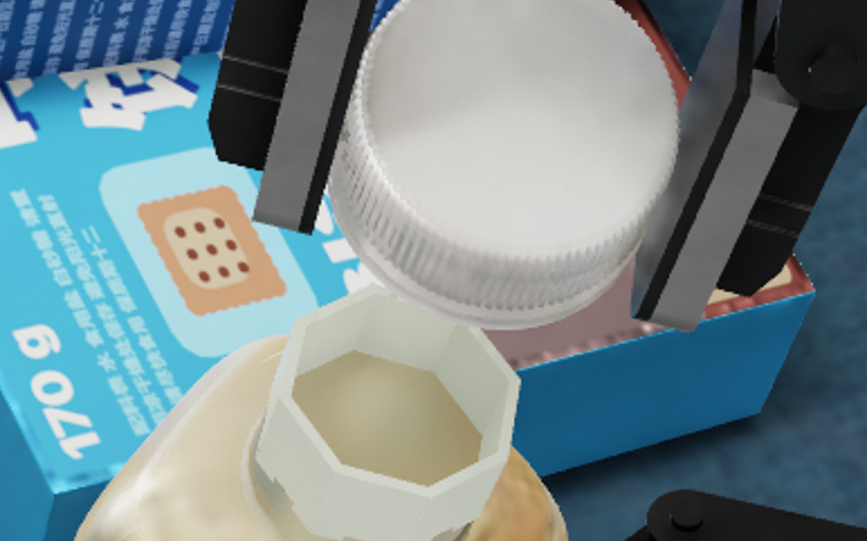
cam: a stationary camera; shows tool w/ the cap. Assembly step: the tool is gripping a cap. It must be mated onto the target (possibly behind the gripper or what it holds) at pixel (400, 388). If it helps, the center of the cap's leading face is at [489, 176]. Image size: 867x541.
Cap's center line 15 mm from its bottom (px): [515, 118]
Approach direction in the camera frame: [-0.26, 0.53, 0.81]
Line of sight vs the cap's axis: 27°
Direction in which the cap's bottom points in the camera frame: [-0.19, 0.34, 0.92]
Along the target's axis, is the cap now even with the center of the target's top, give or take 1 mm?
No
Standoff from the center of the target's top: 43 mm
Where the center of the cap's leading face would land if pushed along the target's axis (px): [399, 386]
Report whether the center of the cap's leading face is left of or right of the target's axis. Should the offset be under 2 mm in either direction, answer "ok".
ok
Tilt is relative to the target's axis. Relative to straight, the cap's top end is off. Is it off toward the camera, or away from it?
toward
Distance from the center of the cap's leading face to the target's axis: 0 mm
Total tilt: 14°
